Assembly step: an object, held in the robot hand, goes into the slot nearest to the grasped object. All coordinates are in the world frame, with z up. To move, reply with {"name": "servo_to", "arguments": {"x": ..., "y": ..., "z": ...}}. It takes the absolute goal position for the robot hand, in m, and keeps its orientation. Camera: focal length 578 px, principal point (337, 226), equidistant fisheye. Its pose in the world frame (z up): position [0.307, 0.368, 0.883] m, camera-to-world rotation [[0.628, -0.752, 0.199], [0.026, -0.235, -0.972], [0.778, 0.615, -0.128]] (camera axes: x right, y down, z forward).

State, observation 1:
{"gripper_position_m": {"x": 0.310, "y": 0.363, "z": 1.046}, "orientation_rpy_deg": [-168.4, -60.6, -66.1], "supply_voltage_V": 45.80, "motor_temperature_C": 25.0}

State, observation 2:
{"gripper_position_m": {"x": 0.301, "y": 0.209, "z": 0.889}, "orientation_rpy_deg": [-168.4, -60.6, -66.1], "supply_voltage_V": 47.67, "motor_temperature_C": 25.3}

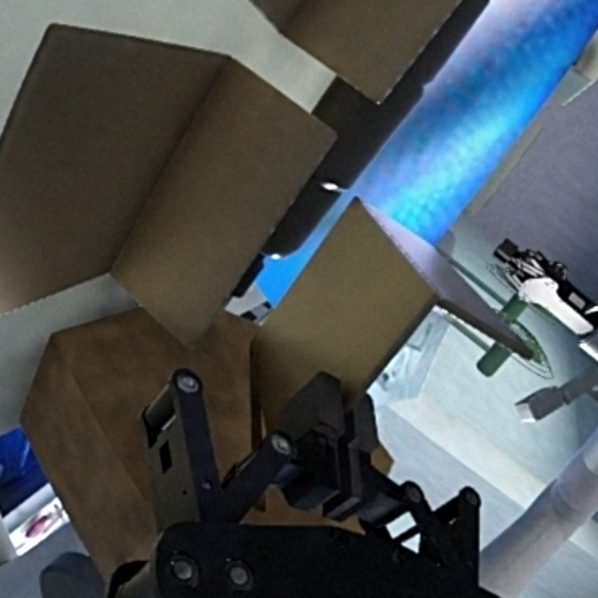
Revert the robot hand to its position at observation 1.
{"name": "servo_to", "arguments": {"x": 0.310, "y": 0.363, "z": 1.046}}
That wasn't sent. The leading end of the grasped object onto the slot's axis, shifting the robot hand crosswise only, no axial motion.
{"name": "servo_to", "arguments": {"x": 0.305, "y": 0.203, "z": 0.889}}
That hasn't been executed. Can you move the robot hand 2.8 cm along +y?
{"name": "servo_to", "arguments": {"x": 0.301, "y": 0.237, "z": 0.889}}
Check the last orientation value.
[-168.4, -60.6, -66.1]
